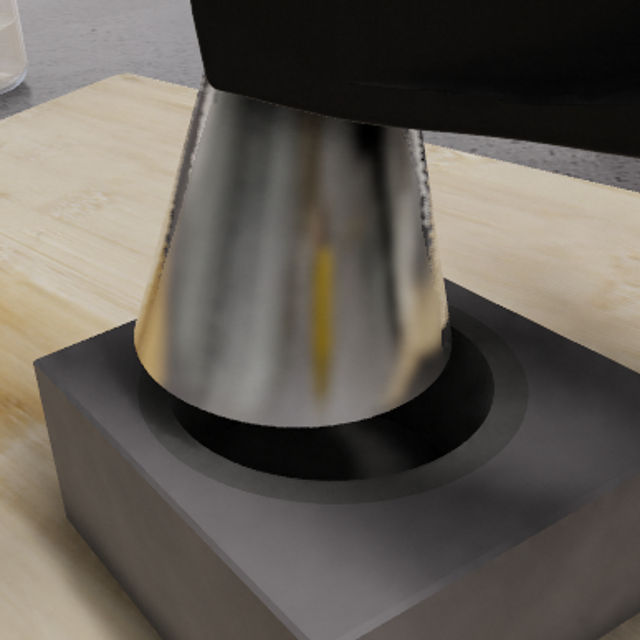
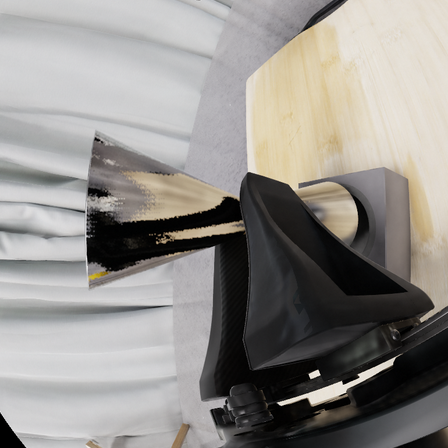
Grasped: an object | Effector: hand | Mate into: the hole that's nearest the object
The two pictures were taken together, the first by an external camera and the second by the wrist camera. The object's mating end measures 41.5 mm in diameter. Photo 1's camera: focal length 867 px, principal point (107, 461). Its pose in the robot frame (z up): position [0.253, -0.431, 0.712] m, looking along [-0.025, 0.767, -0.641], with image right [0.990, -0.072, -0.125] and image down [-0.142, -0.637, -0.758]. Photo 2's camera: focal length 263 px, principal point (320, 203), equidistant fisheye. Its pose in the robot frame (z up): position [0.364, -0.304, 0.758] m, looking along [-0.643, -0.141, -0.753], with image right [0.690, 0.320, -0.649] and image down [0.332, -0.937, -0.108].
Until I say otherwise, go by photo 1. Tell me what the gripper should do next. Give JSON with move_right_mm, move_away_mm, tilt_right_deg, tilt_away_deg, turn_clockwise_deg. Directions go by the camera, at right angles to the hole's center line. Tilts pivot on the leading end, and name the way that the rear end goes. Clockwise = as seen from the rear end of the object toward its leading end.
{"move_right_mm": 4.9, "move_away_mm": -2.2, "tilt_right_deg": -3, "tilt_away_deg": 1, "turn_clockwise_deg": 0}
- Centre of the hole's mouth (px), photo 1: (323, 375)
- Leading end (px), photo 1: (288, 329)
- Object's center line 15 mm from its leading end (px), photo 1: (295, 226)
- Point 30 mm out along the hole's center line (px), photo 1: (333, 158)
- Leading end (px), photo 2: (325, 219)
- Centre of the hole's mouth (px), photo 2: (335, 228)
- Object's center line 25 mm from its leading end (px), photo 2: (292, 219)
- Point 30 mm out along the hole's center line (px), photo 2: (296, 226)
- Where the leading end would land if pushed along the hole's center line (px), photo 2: (332, 220)
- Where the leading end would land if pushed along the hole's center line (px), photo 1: (287, 366)
